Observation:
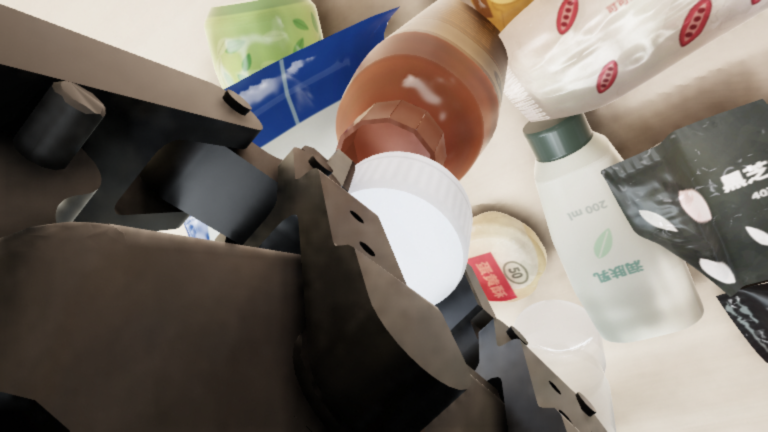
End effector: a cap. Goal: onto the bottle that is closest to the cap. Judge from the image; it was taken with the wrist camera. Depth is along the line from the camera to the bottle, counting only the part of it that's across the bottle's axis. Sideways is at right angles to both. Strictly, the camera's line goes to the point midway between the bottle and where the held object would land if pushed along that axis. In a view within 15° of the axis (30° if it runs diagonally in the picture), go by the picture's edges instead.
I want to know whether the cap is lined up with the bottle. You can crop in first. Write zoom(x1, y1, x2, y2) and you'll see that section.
zoom(220, 20, 540, 340)
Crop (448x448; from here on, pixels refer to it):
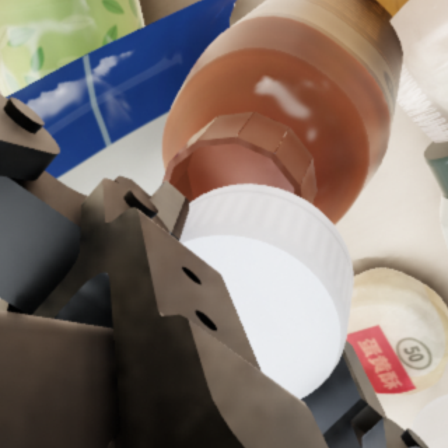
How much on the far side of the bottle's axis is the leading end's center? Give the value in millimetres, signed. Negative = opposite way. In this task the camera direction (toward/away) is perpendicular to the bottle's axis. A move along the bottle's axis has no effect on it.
1.1
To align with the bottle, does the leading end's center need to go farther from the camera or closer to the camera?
closer
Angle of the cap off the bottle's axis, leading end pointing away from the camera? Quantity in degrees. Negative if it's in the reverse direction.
1
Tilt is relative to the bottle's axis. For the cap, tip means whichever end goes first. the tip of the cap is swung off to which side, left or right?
left
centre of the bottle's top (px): (230, 209)
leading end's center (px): (256, 270)
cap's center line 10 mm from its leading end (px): (246, 296)
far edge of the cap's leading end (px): (219, 338)
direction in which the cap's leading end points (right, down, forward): [0.21, -0.49, 0.84]
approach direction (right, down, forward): [0.25, -0.49, 0.83]
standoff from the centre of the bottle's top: 15.5 mm
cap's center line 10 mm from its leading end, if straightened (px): (244, 296)
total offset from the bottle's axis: 10.8 mm
